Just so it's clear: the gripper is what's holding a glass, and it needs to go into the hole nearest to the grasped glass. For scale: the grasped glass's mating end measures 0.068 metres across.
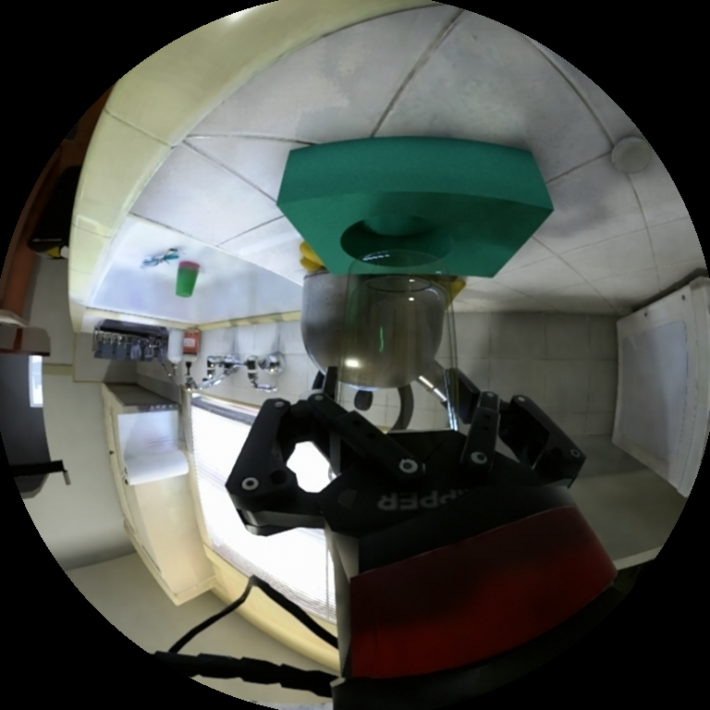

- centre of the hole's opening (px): (396, 245)
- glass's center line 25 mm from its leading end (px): (398, 303)
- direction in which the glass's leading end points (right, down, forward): [0.02, -1.00, -0.03]
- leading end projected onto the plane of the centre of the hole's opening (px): (398, 250)
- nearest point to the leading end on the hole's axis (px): (396, 261)
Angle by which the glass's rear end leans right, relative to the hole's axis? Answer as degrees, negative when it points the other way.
+1
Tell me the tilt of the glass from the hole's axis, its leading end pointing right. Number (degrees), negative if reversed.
-1
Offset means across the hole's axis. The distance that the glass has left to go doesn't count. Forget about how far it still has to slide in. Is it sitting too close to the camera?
No
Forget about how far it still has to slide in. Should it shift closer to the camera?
Yes
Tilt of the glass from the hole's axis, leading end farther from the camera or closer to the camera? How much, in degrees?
4° closer
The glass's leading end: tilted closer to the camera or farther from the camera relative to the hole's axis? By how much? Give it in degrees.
4° closer
